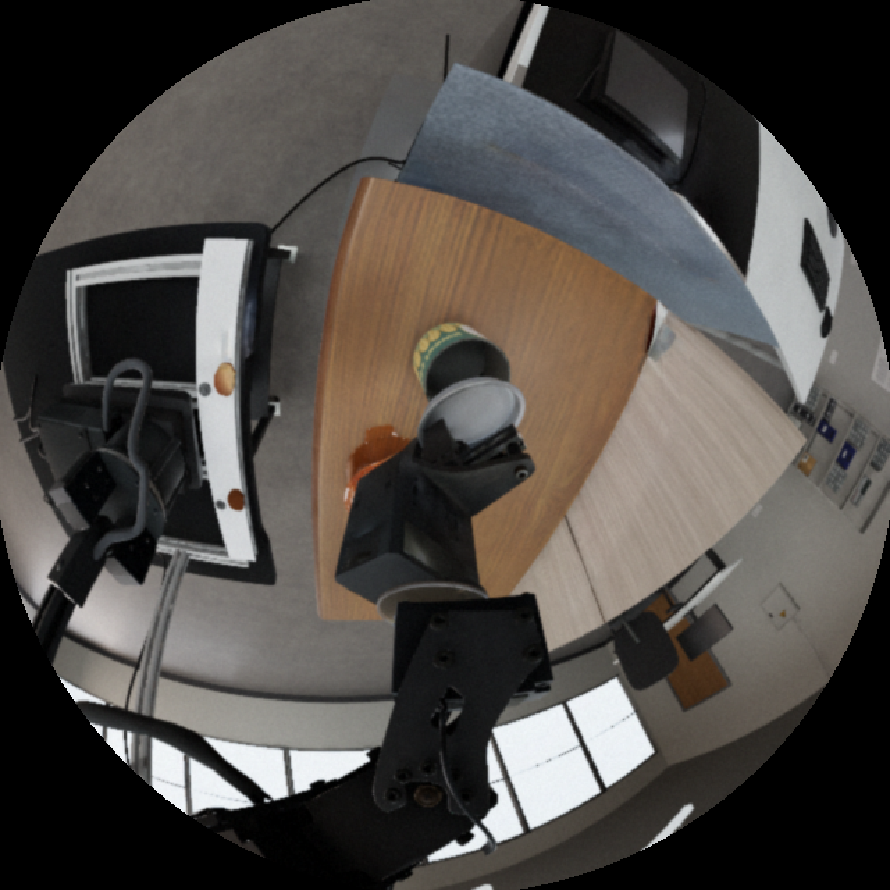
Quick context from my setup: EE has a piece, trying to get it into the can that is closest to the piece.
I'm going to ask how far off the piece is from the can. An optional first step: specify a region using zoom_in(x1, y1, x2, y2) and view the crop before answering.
zoom_in(340, 290, 540, 490)
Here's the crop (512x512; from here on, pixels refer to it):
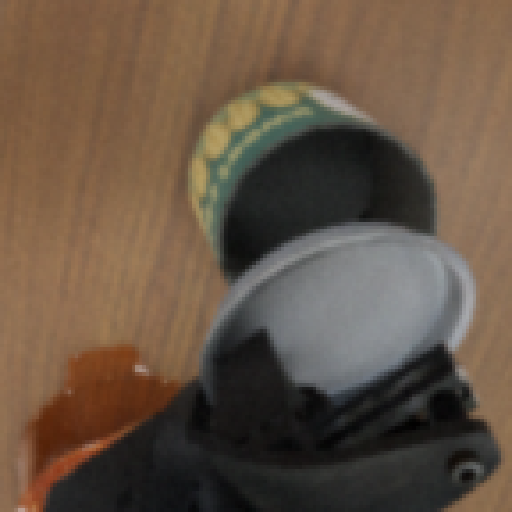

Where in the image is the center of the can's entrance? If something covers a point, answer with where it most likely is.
[332, 233]

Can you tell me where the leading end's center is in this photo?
[331, 317]

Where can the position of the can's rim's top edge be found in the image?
[335, 124]

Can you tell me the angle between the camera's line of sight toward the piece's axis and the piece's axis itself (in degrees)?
53°

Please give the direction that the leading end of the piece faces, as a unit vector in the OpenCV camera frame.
[-0.28, -0.78, 0.55]

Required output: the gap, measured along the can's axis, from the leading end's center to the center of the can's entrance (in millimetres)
40.8 mm

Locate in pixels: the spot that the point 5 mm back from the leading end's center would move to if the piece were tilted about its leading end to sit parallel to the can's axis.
[338, 327]

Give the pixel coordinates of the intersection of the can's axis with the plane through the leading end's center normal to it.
[384, 297]

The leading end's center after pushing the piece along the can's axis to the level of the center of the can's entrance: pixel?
[287, 250]

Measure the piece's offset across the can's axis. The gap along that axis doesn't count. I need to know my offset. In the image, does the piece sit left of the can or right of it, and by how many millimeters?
Left of it, 13.0 mm

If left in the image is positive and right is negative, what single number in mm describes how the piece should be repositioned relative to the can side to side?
-13.0 mm

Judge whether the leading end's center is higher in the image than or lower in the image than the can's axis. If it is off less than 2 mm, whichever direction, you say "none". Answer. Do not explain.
Lower

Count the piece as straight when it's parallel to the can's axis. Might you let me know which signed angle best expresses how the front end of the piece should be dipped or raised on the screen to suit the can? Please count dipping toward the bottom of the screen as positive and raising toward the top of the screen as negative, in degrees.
+20°

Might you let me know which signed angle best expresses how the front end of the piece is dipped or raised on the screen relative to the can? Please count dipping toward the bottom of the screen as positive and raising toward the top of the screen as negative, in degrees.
-20°
